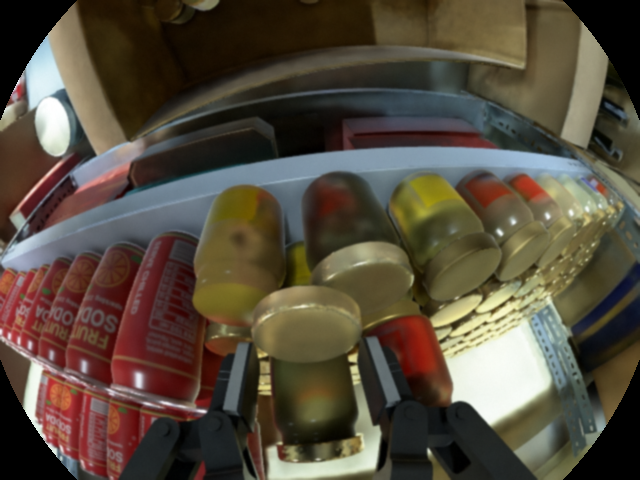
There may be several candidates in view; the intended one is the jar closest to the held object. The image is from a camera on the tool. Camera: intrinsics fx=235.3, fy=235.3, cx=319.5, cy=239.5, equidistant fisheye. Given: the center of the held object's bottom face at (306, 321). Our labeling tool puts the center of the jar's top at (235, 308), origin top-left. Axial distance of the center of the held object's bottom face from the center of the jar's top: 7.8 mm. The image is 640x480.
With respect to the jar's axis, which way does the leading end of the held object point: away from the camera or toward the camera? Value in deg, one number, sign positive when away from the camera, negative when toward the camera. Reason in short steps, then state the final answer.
If it were straight, the held object would be seen about 65° from end-on
It's seen about 55° from end-on
Its rear end leans 65 - 55 = 10° toward the camera, so its leading end points away from the camera
So: 10
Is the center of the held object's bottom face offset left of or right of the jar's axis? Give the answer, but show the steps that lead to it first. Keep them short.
Leading end at (306, 321), jar at (235, 308)
Gap along the axis ≈ 7.8 mm
Pushed straight on, it lands at (304, 307)
Its miss has a component of 69.5 px right
Scale that way ≈ 2.06 px/mm
Offset = 69.5 / 2.06 = 33.7 mm
So: right
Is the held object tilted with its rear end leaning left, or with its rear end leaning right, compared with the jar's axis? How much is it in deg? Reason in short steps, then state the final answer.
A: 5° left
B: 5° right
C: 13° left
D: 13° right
Leading end at (306, 321)
10 mm back along its center line: (307, 339)
If it were straight, that would be at (308, 341)
The difference has a component of 1.7 px left
At about 2.22 px/mm, that's 1.7 / 2.22 = 0.8 mm
Its rear end leans asin(0.8 / 10) = 5° that way, so its leading end points right
So: A
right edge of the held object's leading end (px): (358, 321)
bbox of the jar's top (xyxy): [192, 282, 280, 326]
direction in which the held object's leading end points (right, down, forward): [-0.08, -0.57, 0.81]
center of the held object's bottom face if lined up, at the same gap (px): (234, 322)
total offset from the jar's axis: 33.7 mm
